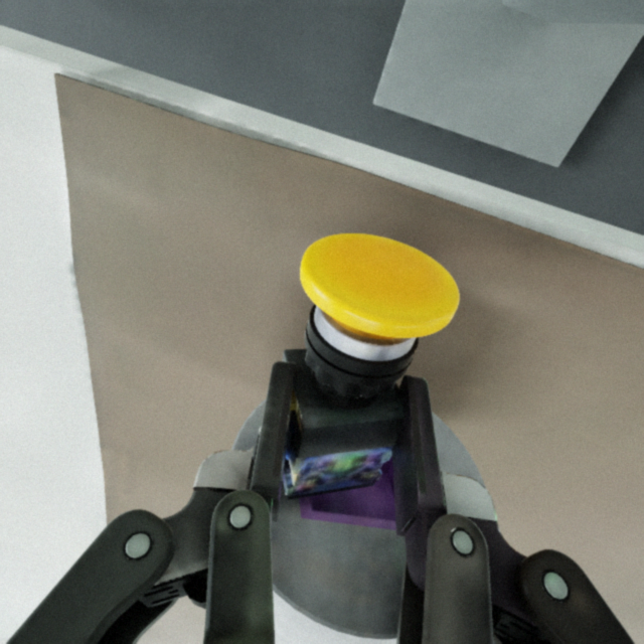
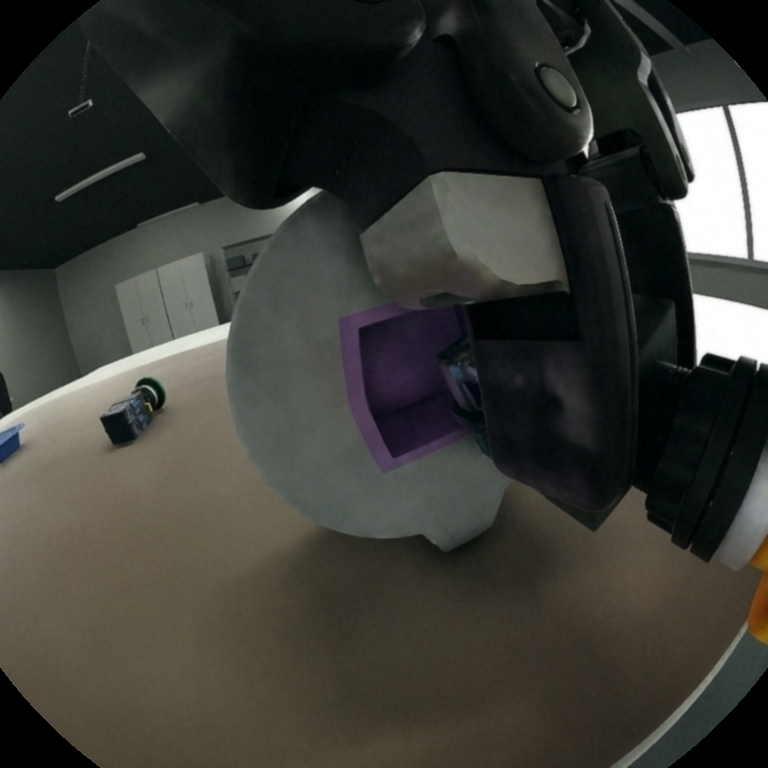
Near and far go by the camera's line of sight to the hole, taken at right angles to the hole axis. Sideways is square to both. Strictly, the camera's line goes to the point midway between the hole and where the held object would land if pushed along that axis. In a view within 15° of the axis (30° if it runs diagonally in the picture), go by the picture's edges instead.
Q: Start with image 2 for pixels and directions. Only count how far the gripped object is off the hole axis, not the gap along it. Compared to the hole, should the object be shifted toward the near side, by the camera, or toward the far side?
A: Toward the near side, 14.4 mm.
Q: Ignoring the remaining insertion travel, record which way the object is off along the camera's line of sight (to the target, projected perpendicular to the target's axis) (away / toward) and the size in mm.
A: Away, 14.4 mm
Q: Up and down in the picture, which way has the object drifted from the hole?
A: Up
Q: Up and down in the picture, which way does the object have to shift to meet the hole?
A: Down
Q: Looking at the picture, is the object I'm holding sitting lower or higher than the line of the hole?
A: higher
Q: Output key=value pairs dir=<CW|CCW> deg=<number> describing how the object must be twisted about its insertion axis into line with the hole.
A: dir=CW deg=17
